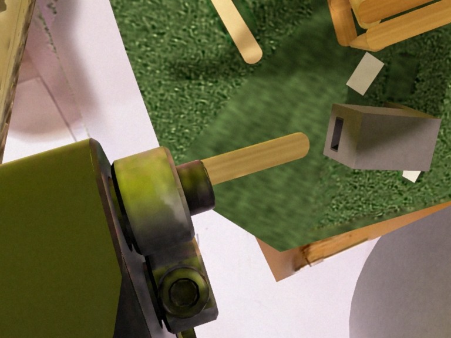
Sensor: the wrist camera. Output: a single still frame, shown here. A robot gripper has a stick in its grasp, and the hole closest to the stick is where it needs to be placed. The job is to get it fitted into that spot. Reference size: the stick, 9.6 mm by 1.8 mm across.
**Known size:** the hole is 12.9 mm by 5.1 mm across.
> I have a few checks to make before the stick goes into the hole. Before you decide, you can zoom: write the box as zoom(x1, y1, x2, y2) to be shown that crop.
zoom(180, 30, 420, 270)
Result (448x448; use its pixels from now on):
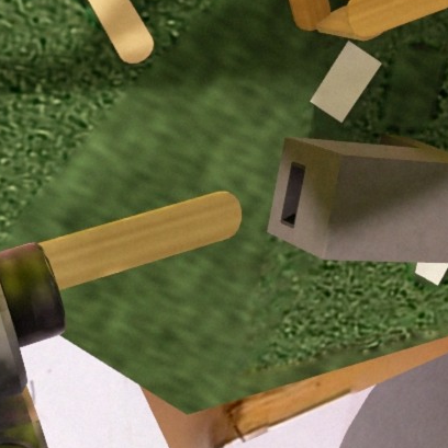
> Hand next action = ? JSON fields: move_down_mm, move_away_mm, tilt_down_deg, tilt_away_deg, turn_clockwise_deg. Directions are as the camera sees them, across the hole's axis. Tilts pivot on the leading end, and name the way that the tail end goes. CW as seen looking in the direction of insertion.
{"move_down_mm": -3.8, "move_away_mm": 18.2, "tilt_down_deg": -17, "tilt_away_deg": -1, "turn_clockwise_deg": 4}
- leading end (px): (239, 210)
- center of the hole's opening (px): (292, 194)
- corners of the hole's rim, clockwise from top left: (291, 164), (304, 169), (293, 225), (281, 219)
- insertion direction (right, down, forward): [0.92, 0.02, 0.39]
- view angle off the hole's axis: 55°
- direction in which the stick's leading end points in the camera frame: [0.90, -0.27, 0.33]
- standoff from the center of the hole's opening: 25.1 mm
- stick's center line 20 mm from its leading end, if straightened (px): (150, 205)
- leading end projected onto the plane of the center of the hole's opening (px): (342, 215)
